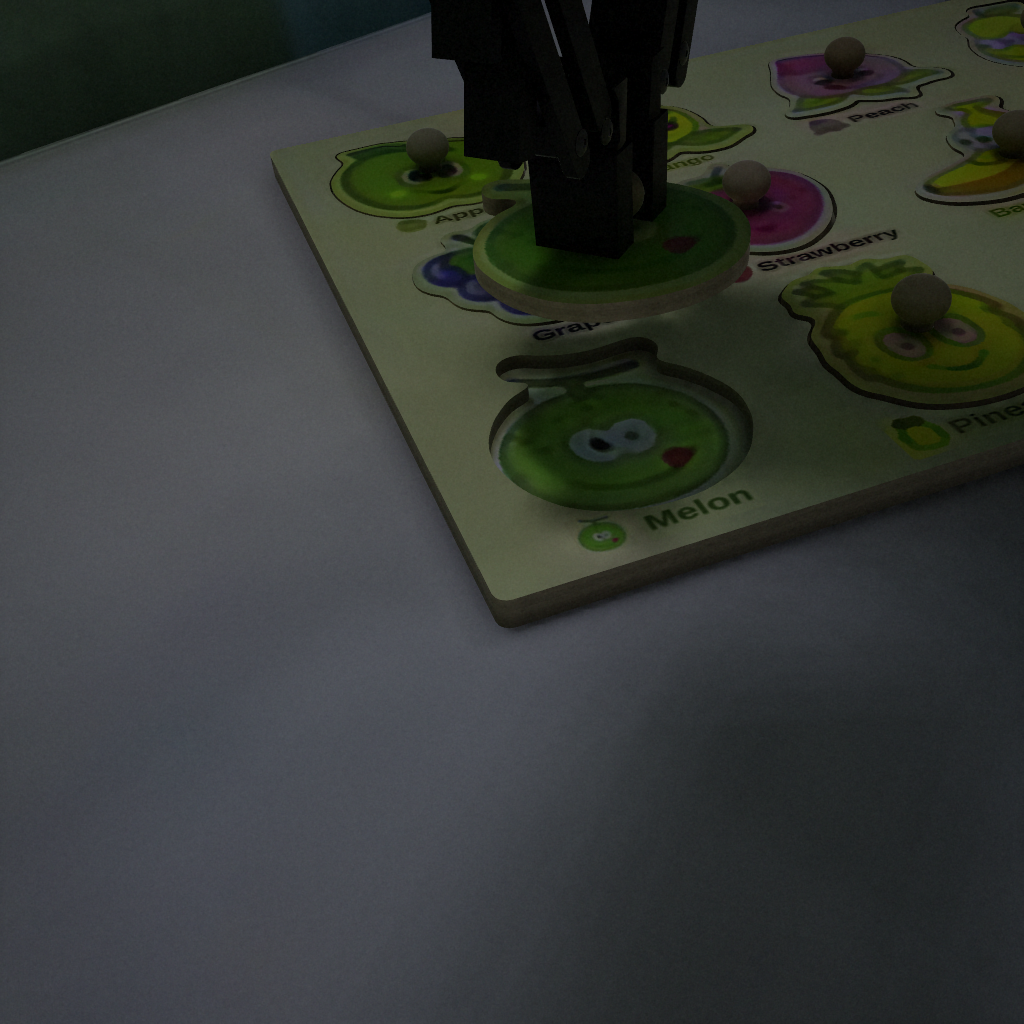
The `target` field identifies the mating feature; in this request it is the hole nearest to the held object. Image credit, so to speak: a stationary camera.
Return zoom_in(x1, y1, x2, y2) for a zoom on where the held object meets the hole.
zoom_in(340, 130, 860, 650)
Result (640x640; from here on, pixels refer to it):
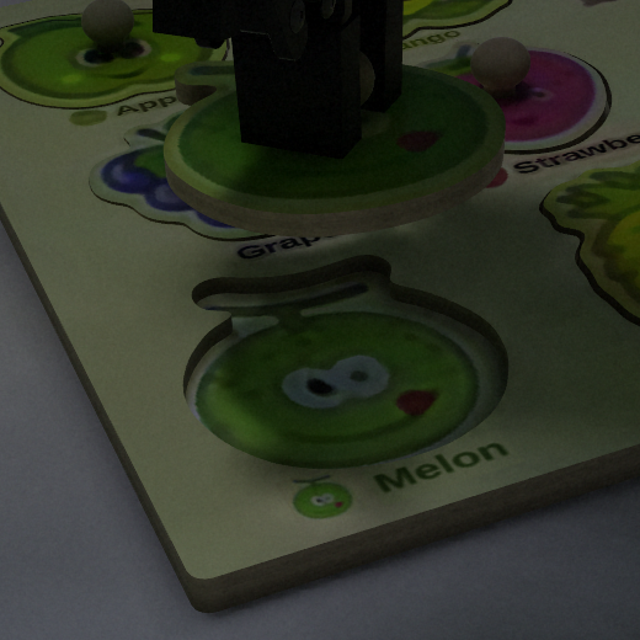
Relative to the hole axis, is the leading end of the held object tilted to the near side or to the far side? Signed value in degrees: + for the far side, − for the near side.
-0.7
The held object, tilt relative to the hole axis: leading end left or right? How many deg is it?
0.0 deg
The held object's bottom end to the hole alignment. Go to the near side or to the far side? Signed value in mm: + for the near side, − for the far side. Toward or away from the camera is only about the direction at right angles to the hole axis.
10.3
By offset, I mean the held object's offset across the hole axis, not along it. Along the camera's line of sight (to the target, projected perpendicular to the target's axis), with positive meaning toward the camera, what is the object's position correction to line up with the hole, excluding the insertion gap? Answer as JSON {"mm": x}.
{"mm": 10.3}
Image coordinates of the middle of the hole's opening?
(328, 348)
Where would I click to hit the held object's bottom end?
(315, 137)
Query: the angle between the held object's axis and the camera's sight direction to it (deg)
63.1 deg
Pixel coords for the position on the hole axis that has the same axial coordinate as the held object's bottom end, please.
(322, 168)
